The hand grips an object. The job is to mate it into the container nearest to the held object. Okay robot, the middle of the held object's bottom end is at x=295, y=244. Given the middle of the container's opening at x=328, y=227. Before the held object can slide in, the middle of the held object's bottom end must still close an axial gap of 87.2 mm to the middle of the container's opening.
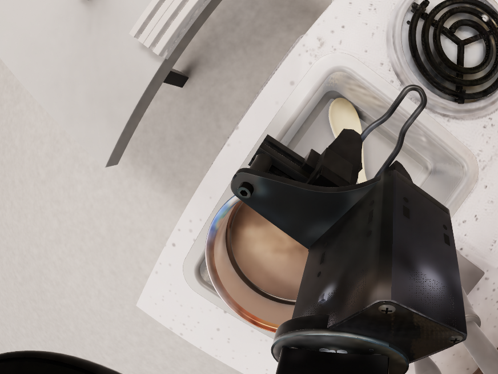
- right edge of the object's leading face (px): x=365, y=244
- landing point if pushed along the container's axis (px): x=301, y=209
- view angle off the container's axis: 17°
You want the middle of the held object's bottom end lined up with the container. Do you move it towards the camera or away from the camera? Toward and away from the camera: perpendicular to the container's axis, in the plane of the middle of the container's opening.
away
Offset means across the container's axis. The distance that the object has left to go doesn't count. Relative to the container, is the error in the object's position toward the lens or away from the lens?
Toward the lens
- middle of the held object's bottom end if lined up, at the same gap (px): x=334, y=267
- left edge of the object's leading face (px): x=228, y=242
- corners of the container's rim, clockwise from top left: x=336, y=60, x=473, y=170, x=325, y=355, x=190, y=276
